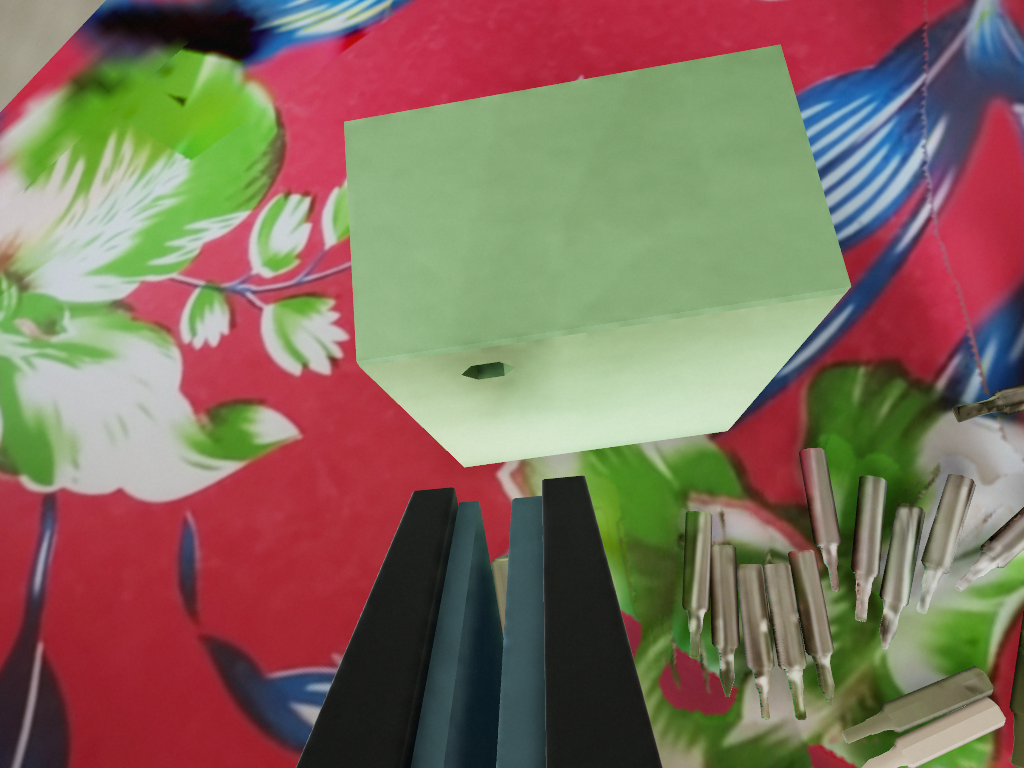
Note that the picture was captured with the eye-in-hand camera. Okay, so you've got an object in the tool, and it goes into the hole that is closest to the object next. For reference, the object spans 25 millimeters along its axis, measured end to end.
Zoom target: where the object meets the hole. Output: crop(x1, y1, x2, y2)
crop(350, 320, 670, 640)
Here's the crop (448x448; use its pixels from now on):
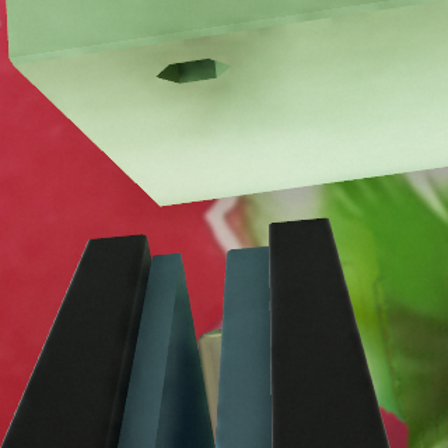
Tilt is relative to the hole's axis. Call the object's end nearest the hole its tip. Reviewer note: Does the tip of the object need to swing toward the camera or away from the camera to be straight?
The tip needs to swing 14° away from the camera.
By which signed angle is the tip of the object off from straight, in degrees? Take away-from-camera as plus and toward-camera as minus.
-14°
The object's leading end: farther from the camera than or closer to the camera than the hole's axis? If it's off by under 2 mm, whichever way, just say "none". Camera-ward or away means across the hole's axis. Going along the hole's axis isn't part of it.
farther
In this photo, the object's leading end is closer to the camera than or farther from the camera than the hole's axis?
farther
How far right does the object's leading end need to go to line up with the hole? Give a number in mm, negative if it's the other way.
0
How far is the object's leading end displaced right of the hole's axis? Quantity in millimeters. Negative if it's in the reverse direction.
0
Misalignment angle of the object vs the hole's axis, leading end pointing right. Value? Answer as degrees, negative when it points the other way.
-1
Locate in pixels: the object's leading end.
(225, 331)
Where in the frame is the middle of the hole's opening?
(193, 71)
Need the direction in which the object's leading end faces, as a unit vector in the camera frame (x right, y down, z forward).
[-0.14, -0.99, 0.06]
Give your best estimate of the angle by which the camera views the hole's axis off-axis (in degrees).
71
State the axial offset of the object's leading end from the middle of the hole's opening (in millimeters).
21
